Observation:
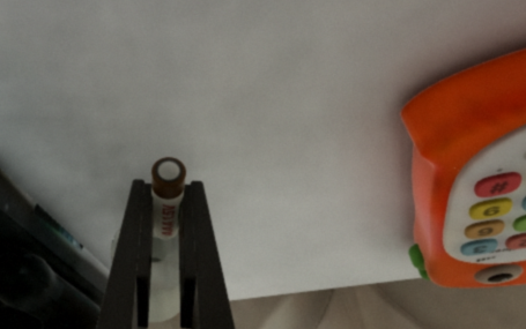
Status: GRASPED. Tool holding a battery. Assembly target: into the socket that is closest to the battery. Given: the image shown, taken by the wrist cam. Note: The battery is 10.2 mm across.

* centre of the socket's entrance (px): [154, 249]
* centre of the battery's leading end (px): [165, 227]
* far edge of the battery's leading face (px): [166, 215]
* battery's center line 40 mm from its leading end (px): [168, 175]
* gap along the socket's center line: 11.6 mm
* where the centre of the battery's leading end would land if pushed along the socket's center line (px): [164, 242]
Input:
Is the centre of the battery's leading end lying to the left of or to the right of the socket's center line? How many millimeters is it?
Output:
right, 3.9 mm
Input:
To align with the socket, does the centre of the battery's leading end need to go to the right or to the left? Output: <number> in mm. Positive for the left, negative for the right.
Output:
3.9
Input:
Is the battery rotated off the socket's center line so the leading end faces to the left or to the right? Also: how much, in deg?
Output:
right, 1°
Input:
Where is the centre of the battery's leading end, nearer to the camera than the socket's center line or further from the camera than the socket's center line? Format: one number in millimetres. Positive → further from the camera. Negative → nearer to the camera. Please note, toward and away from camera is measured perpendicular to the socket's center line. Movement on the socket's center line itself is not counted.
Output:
3.6
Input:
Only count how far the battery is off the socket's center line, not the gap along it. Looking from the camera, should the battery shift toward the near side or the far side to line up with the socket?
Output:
Near side
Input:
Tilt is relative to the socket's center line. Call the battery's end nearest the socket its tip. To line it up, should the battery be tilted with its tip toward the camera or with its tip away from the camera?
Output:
Tilt it 9° with its tip toward the camera.
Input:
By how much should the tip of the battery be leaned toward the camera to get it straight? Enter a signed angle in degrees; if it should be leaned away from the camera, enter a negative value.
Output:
9°
